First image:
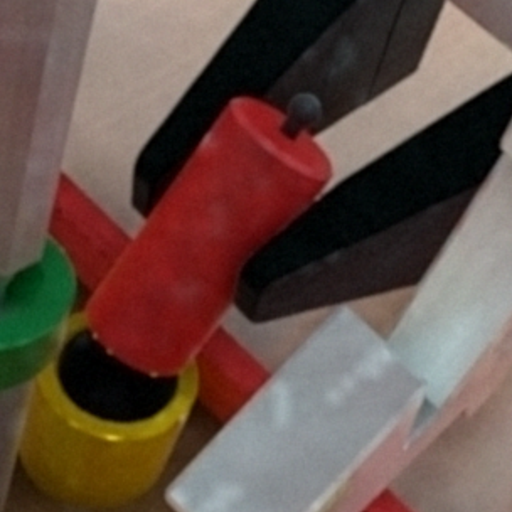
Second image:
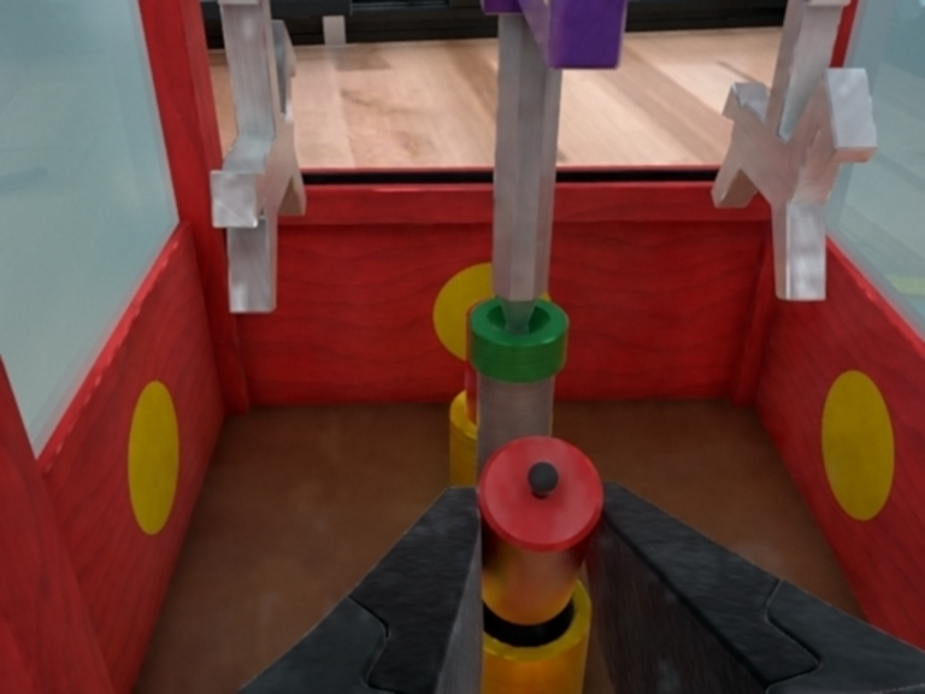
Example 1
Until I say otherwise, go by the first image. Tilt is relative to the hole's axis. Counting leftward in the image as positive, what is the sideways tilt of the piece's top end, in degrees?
-15°
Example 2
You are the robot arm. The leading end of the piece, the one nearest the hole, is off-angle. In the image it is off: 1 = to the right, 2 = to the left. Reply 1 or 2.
2
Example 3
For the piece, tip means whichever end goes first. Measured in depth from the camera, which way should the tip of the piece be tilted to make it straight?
Away from the camera
